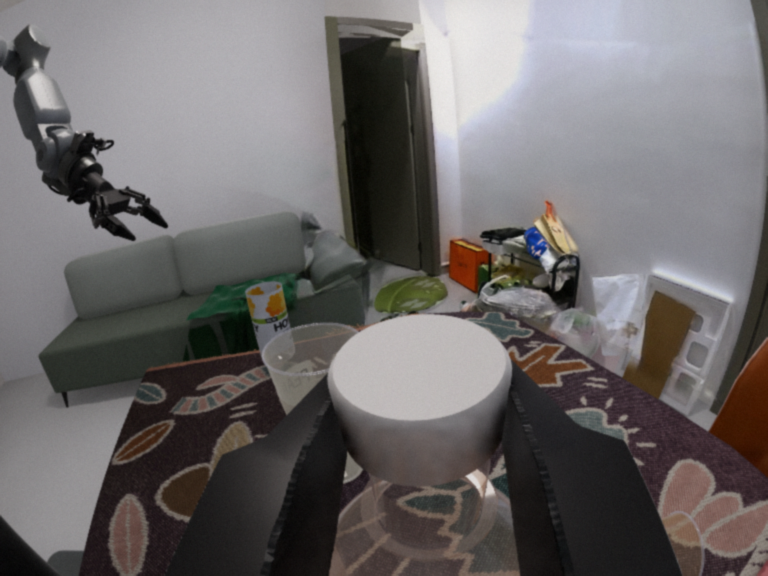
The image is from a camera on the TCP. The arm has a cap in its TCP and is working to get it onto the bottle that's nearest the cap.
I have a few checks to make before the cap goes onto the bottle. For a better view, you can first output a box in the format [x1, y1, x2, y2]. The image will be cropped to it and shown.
[270, 266, 580, 576]
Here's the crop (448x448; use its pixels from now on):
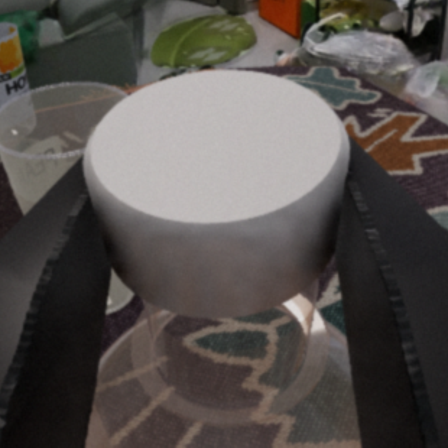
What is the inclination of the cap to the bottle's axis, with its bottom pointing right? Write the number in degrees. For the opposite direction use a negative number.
1
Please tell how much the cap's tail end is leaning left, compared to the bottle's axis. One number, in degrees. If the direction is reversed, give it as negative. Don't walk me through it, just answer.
1
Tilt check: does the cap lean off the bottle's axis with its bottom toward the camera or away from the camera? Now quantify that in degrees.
away, 4°
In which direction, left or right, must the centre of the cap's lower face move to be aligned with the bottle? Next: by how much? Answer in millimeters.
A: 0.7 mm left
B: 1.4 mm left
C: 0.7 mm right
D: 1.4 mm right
D
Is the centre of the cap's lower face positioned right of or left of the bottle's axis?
left
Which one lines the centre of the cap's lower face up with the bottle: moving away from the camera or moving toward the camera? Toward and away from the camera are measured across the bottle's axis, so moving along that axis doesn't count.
away
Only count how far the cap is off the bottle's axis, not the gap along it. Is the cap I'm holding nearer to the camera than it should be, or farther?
It's nearer than it should be.
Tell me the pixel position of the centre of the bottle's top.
(231, 335)
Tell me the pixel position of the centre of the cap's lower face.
(220, 221)
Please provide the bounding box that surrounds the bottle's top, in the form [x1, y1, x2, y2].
[130, 266, 330, 421]
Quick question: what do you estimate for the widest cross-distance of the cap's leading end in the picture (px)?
235 px
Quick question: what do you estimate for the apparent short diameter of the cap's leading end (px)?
169 px
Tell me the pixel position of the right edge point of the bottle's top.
(330, 329)
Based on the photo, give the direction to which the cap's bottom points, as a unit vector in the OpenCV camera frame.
[0.11, 0.90, 0.42]
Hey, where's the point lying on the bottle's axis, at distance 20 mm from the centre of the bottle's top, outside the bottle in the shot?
(231, 265)
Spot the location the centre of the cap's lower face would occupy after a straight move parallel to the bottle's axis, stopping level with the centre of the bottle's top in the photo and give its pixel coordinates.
(223, 352)
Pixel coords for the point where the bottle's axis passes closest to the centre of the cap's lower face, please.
(230, 202)
